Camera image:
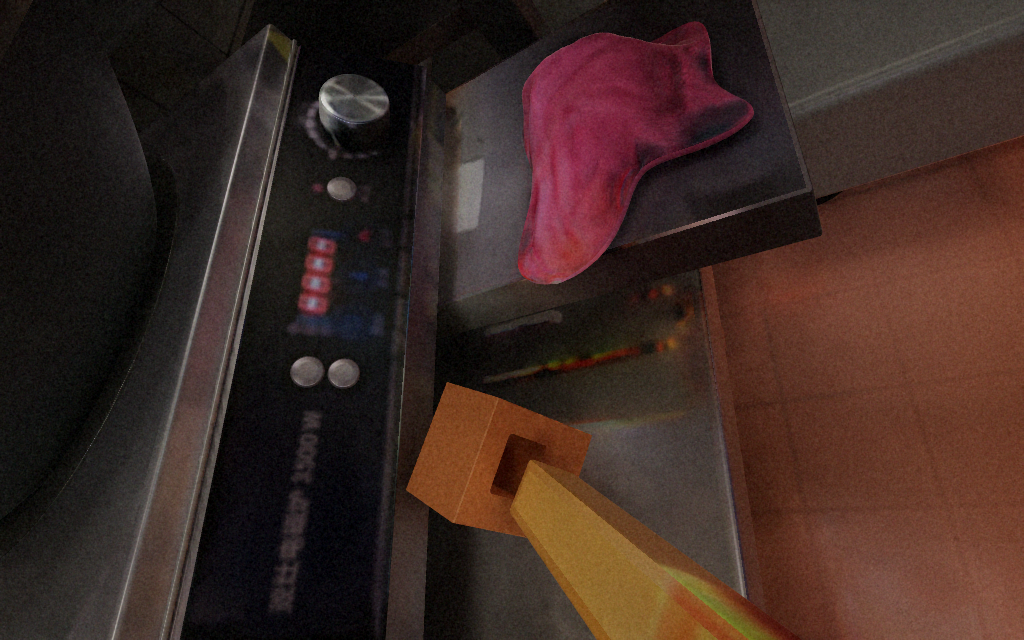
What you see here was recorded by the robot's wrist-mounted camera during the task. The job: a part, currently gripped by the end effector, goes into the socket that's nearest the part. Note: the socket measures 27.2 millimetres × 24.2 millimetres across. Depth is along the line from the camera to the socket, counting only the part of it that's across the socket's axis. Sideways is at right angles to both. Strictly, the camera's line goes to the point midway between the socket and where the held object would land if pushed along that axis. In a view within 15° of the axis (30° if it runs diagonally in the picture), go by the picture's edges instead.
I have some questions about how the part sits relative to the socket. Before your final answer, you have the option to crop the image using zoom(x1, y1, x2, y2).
zoom(430, 320, 750, 640)
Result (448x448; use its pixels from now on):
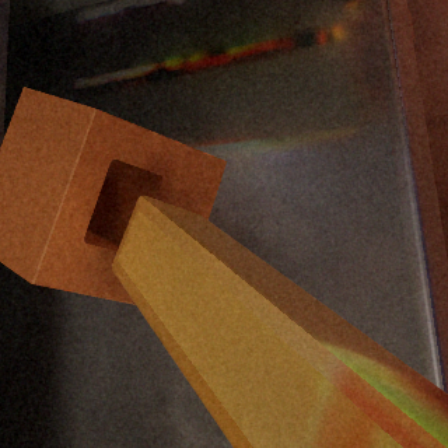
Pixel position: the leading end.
(156,241)
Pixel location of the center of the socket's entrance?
(124,208)
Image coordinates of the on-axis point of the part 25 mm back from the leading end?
(184,270)
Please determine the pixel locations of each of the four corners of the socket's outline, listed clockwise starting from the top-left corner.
(112,158), (164,176), (137,256), (82,242)
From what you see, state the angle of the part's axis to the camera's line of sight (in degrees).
26
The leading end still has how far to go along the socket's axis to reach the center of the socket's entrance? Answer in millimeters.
12 mm
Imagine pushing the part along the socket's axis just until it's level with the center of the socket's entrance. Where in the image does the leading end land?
(131,229)
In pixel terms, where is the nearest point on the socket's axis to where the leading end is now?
(149,219)
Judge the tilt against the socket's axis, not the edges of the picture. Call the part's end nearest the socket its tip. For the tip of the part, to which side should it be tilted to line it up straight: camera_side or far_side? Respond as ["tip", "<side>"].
["tip", "camera_side"]
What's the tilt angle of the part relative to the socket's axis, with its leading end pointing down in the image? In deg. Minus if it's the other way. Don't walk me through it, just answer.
-8
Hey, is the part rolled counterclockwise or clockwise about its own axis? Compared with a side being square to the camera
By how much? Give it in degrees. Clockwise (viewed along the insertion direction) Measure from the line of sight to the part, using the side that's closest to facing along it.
24° counterclockwise
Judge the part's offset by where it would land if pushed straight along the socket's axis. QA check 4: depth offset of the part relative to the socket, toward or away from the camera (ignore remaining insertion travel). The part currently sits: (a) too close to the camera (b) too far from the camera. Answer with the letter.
b
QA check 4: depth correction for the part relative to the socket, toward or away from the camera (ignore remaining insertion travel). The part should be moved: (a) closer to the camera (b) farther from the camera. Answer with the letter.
a
